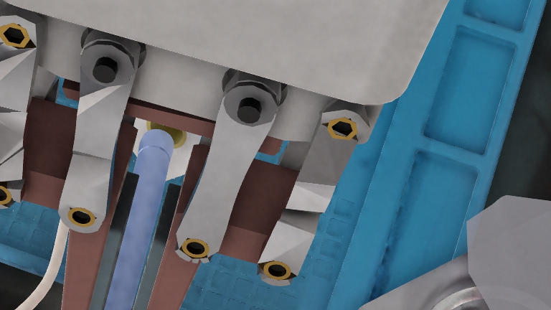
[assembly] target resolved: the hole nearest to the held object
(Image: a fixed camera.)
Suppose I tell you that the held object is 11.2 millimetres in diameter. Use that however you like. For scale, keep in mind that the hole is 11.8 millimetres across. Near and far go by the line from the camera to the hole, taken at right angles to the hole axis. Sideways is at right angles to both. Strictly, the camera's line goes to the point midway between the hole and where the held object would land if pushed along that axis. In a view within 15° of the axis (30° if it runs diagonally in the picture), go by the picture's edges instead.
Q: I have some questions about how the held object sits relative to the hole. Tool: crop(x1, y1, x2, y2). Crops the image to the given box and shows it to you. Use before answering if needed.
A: crop(70, 80, 210, 220)
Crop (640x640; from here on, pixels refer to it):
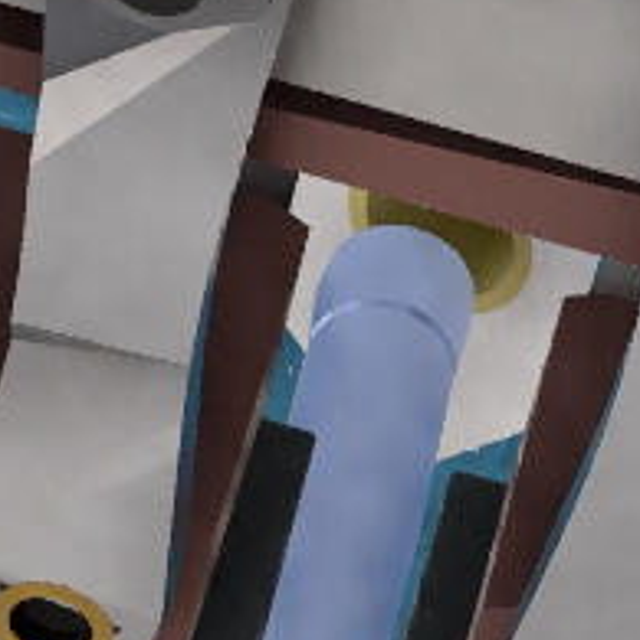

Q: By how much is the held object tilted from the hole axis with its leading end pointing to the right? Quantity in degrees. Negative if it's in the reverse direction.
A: -14

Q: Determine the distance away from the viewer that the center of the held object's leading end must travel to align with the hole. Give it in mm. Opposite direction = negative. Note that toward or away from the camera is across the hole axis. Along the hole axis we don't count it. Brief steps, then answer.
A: Leading end at (400, 280), hole at (439, 229)
Gap along the axis ≈ 6.5 mm
Pushed straight in, it lands at (441, 231)
Its miss has a component of 1.0 px away from the viewer
Scale that way ≈ 9.99 px/mm
Offset = 1.0 / 9.99 = 0.1 mm
So: -0.1

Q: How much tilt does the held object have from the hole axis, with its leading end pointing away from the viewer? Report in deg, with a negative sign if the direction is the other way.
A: 14

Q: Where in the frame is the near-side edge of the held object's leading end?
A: (438, 227)

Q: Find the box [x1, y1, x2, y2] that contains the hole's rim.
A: [366, 159, 513, 297]

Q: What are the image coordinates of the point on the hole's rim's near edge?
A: (477, 183)

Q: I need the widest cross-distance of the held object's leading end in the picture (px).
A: 153

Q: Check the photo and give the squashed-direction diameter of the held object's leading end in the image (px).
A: 126

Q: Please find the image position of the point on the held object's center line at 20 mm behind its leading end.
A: (363, 437)

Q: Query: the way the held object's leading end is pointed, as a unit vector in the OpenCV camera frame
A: [0.05, -0.55, 0.84]

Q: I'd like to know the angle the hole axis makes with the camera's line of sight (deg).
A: 44

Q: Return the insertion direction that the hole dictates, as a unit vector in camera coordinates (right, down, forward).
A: [0.38, -0.55, 0.74]

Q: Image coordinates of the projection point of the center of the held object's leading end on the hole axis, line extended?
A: (399, 278)

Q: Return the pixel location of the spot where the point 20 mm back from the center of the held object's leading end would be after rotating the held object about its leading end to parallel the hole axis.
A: (269, 438)

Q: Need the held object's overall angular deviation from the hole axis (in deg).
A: 20
